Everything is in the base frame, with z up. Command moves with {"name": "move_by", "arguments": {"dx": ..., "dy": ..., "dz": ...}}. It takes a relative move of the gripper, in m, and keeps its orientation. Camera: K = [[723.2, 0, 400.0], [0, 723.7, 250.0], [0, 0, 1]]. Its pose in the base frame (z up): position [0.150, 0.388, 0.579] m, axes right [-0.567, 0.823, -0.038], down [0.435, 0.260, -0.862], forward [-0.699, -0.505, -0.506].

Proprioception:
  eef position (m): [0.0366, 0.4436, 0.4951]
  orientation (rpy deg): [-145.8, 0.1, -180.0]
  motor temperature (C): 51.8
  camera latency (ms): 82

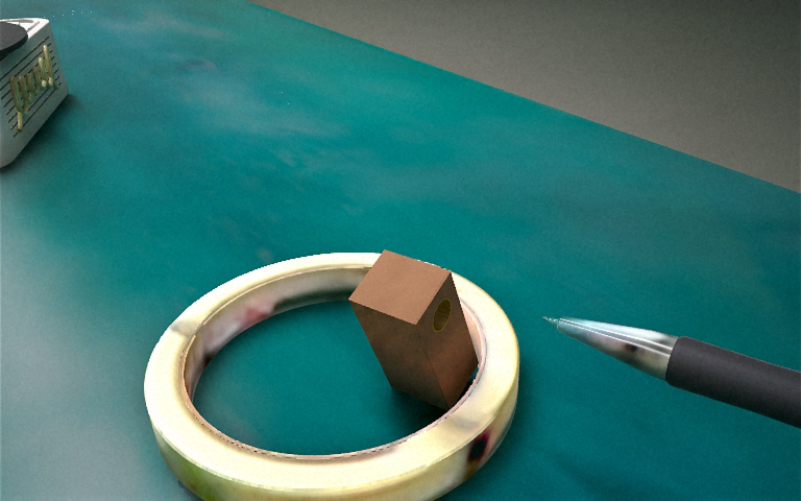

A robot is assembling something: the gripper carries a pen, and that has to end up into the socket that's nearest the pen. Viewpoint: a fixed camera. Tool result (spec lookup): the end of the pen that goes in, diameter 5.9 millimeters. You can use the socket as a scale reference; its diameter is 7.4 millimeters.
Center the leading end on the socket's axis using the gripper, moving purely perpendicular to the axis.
{"name": "move_by", "arguments": {"dx": -0.0005, "dy": 0.0000, "dz": -0.0088}}
